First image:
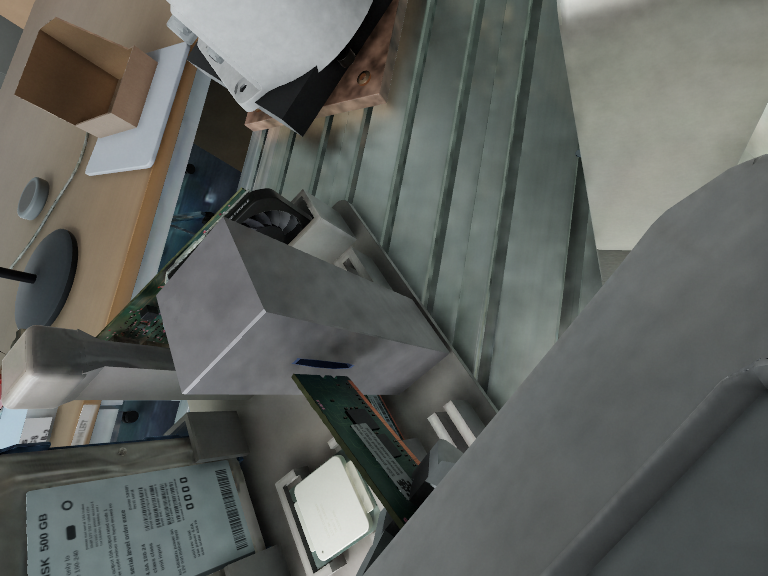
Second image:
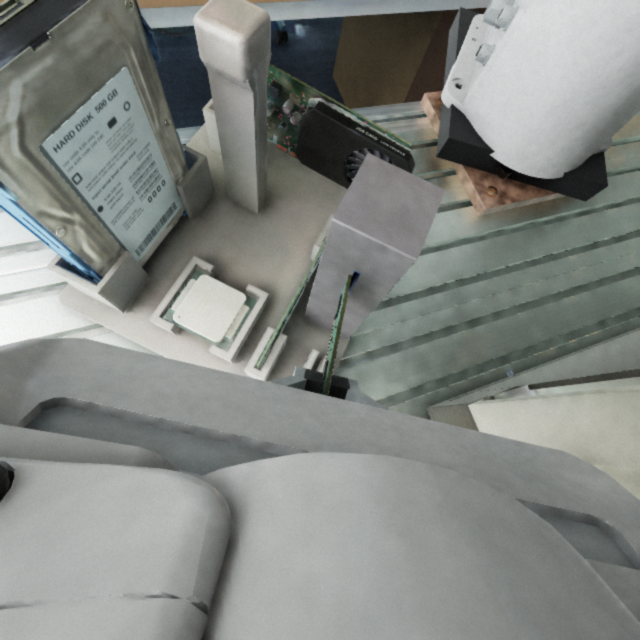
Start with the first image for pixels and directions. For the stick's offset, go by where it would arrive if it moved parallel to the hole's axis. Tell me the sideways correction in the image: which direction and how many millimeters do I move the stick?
Right, 3.3 mm

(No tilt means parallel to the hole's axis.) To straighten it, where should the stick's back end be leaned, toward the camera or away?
It should be leaned away from the camera.

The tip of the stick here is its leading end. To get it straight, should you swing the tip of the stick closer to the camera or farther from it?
closer

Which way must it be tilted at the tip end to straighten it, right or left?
right

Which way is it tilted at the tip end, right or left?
left
